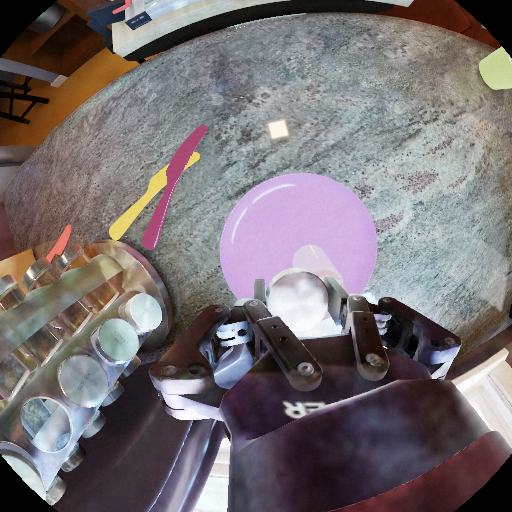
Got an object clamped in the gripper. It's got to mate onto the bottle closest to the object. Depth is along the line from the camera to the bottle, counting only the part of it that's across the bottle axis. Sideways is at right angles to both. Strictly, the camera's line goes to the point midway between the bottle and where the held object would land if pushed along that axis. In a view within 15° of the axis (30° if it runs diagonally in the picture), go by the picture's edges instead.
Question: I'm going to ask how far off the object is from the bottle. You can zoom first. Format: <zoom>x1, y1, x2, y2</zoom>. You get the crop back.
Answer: <zoom>190, 150, 390, 350</zoom>
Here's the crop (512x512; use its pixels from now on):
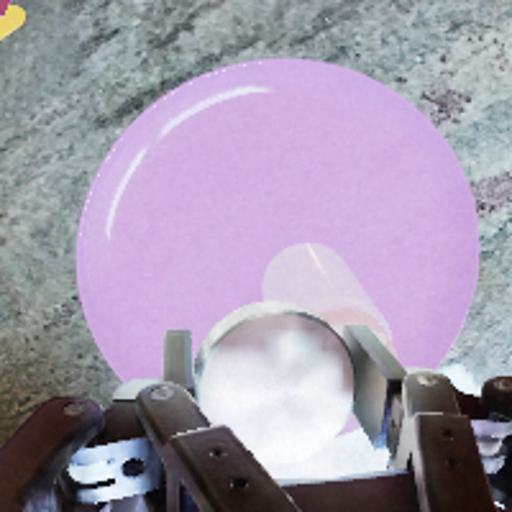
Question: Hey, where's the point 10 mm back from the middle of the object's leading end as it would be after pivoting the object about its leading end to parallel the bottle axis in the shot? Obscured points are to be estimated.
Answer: (273, 393)
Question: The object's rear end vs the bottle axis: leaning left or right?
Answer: Right
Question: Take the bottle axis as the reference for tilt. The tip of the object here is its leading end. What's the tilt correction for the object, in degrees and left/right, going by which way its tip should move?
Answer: 7° right
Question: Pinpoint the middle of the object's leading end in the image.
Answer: (270, 376)
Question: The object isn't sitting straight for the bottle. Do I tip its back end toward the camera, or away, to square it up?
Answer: Away
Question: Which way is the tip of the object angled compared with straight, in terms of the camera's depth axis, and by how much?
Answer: Away from the camera, 9°
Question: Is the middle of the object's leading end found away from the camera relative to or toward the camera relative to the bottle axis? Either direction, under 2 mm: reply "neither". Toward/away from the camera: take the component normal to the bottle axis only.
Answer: Toward
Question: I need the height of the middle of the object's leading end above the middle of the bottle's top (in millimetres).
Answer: 22 mm
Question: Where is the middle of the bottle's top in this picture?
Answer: (344, 372)
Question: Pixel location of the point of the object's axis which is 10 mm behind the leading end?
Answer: (276, 387)
